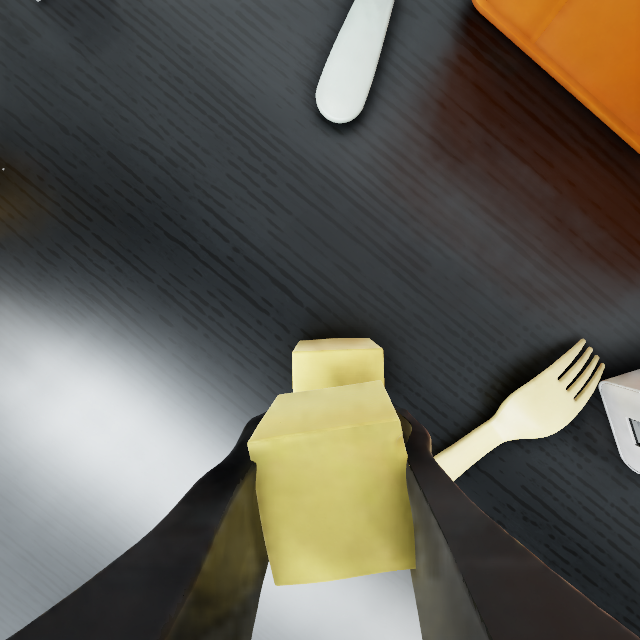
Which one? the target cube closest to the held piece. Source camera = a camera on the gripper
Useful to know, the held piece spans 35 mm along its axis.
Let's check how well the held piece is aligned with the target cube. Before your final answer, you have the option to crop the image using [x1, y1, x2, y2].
[200, 280, 490, 570]
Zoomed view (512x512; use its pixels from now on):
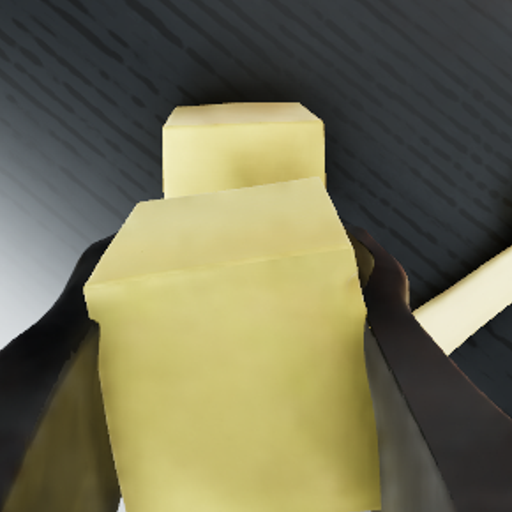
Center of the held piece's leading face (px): (244, 277)
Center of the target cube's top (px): (244, 203)
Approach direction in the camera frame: [0.04, -0.07, 1.00]
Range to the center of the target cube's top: 12.3 cm
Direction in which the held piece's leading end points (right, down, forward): [0.06, -0.07, 1.00]
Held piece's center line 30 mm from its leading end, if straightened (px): (248, 377)
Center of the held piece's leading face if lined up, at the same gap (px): (246, 232)
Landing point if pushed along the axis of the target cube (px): (242, 242)

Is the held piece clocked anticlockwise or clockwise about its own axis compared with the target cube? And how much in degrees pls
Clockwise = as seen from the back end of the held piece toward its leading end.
Anticlockwise, 8 degrees

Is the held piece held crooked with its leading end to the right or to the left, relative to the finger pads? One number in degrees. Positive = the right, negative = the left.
0

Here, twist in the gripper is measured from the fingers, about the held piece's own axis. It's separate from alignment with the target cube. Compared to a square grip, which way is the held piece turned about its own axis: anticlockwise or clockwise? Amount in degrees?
Anticlockwise, 8 degrees

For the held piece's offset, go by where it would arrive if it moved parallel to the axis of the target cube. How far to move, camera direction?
8.4 mm toward the camera.

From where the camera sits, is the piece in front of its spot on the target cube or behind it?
behind

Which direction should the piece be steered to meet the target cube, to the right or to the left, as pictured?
It should be steered to the right.

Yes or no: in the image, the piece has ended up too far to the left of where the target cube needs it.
Yes

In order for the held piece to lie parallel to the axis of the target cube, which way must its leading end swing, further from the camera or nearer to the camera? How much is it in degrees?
0 degrees
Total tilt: 1 degree
